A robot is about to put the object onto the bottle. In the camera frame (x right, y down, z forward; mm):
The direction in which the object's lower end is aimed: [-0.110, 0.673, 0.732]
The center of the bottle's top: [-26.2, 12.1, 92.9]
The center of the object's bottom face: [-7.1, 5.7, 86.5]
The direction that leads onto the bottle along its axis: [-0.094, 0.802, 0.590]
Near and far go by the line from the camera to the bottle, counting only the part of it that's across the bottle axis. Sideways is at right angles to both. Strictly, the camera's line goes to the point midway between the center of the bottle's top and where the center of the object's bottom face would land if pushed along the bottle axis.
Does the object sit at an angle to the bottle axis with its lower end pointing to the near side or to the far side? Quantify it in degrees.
Far side, 11.0°
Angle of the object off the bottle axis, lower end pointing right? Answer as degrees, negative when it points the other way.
0.8
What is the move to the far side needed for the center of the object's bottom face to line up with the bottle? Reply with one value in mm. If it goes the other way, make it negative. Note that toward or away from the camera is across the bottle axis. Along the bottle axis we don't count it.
4.2
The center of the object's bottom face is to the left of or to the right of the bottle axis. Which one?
Right
